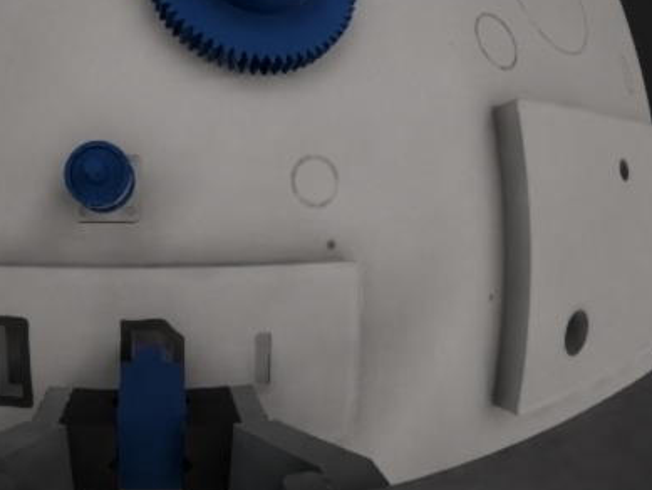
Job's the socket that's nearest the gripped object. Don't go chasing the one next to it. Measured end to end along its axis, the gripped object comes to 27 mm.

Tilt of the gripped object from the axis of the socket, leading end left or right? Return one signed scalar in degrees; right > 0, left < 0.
0.6
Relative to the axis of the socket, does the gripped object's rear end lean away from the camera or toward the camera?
Away
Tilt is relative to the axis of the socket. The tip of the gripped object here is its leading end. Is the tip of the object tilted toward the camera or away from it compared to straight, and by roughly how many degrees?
Toward the camera, 18.8°
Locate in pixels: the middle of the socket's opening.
[152, 366]
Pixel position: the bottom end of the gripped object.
[151, 373]
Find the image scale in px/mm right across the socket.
4.1
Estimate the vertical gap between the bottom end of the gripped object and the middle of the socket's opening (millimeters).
5.6
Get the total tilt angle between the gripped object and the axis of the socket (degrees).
18.8
